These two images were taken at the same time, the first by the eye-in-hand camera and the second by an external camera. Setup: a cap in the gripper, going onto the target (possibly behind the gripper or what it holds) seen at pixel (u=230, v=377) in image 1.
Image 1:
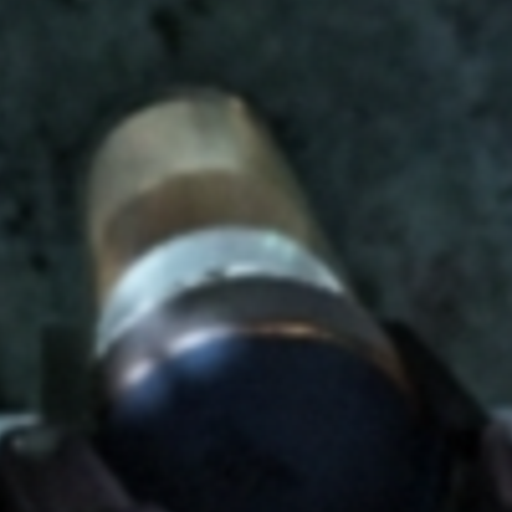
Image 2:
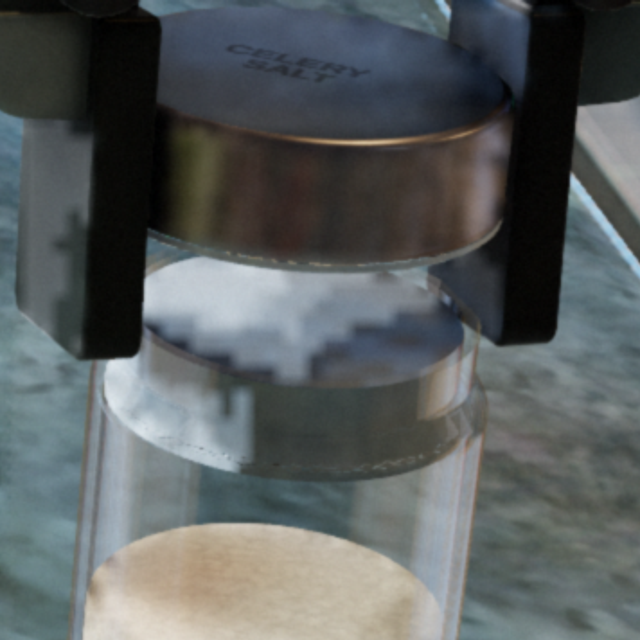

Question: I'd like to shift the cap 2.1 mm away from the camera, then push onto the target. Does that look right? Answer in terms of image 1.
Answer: Yes. It's already straight, so go ahead.
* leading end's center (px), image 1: (237, 412)
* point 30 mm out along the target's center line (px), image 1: (264, 499)
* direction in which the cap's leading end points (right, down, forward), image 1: [0.03, -0.49, 0.87]
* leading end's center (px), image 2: (294, 197)
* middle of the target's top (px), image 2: (298, 307)
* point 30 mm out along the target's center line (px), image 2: (327, 50)
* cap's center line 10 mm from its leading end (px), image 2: (303, 109)
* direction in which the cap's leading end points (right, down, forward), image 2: [-0.11, 0.92, 0.39]
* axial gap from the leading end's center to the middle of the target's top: 12.3 mm
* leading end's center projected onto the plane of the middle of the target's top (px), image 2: (283, 300)
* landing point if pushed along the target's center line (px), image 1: (225, 367)

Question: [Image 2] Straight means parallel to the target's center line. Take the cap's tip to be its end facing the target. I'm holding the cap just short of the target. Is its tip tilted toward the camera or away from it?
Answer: Toward the camera.
